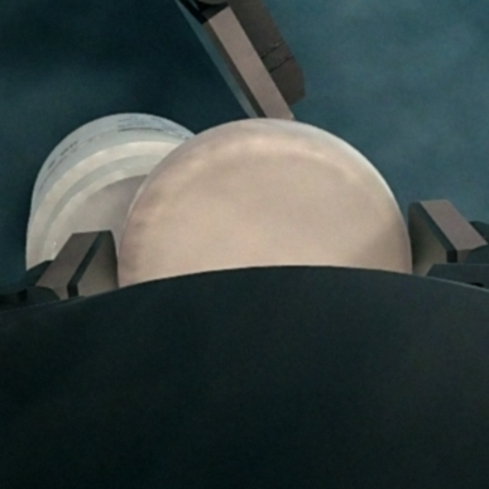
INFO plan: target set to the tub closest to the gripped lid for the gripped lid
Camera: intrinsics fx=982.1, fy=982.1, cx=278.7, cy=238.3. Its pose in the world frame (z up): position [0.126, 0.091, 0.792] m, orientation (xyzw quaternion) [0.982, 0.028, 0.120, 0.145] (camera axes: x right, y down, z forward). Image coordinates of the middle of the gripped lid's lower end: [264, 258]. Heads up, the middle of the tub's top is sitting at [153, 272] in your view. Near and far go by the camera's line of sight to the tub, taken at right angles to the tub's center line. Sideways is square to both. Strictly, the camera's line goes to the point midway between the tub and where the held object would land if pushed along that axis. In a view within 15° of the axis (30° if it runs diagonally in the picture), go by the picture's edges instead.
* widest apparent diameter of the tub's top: 223 px
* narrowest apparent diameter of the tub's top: 205 px
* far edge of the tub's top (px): [200, 361]
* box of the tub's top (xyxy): [39, 164, 261, 373]
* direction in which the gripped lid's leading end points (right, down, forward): [-0.04, -0.30, 0.95]
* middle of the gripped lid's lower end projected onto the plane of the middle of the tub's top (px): [255, 246]

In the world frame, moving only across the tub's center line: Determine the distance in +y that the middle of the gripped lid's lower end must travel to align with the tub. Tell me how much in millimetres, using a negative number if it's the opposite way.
-5.9

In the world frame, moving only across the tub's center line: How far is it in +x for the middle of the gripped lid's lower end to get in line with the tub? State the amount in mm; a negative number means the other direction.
-20.4

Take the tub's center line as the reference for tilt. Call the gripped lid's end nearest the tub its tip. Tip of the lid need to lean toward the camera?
Yes

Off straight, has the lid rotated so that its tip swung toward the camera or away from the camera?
Away from the camera

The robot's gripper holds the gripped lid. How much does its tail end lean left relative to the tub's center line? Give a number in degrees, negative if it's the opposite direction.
10

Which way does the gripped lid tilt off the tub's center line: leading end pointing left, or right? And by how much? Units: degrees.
right, 10°

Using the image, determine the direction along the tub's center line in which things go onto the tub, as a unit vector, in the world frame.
[0.00, 0.00, -1.00]

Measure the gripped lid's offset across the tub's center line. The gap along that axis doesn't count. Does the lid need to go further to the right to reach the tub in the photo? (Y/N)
N

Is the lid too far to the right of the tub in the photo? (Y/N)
Y

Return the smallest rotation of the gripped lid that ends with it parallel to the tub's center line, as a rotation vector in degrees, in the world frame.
[-1, 11, 0]
